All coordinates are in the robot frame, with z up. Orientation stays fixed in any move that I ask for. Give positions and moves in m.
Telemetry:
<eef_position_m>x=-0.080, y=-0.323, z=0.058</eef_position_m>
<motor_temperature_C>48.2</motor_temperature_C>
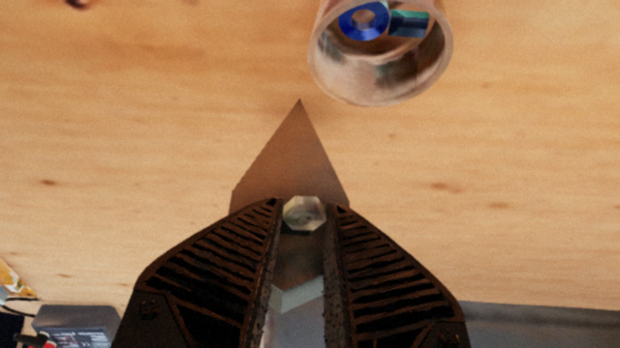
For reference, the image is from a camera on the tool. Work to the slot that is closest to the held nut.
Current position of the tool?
x=-0.080, y=-0.323, z=0.058
